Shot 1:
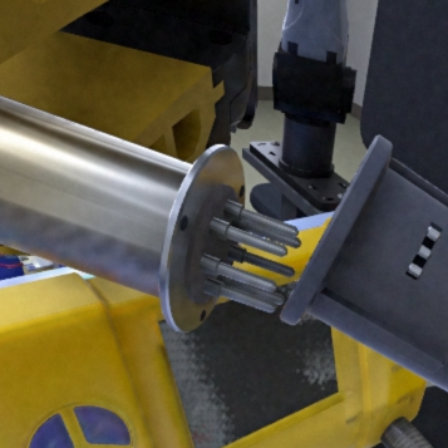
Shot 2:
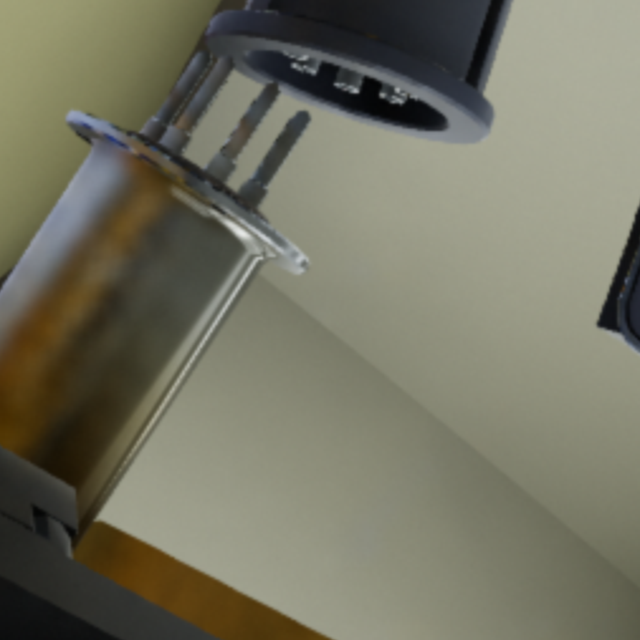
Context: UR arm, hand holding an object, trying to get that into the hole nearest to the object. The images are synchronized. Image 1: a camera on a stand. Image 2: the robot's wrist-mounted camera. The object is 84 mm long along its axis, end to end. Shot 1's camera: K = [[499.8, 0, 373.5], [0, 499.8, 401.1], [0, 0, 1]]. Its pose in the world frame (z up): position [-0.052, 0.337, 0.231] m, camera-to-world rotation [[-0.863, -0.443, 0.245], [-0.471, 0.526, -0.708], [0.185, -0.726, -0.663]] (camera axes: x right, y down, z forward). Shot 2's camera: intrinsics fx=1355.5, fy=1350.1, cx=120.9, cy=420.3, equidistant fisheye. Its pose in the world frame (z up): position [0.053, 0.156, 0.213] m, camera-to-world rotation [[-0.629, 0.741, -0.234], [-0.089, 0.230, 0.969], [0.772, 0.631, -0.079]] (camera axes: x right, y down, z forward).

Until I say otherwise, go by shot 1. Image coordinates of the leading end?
x=288, y=272
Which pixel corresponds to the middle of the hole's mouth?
x=325, y=230
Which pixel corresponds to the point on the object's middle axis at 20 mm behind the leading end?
x=165, y=229
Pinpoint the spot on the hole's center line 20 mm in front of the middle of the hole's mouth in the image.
x=200, y=153
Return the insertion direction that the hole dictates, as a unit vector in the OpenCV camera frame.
[0.86, 0.45, 0.24]
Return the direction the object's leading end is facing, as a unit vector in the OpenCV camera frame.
[0.95, 0.32, 0.06]
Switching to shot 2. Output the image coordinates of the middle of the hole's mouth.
x=345, y=90
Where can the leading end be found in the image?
x=258, y=85
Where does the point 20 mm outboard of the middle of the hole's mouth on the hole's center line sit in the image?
x=280, y=277
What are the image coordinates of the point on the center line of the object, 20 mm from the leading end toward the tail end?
x=150, y=248
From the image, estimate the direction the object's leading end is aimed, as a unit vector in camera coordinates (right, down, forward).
[0.55, -0.83, -0.08]
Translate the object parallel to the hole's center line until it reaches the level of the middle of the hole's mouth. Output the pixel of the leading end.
x=264, y=67
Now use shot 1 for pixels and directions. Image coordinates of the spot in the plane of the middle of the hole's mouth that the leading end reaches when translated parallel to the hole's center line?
x=299, y=278
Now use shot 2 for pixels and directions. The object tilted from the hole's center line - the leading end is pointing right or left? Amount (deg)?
13.8° right
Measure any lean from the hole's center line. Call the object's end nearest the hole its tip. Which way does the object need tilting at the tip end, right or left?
Left
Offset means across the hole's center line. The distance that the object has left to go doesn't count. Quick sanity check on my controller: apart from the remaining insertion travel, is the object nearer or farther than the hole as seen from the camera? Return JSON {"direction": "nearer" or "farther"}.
{"direction": "farther"}
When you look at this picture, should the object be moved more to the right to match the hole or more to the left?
right
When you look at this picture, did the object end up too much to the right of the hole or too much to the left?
left
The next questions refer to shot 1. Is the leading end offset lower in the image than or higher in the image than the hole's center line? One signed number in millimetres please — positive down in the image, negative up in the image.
8.4
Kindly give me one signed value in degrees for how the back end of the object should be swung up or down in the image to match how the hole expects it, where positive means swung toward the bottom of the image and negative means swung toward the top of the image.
-11.1°
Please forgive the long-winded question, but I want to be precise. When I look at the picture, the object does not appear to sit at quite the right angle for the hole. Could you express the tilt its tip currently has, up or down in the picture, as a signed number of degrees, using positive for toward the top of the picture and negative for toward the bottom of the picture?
+11.1°
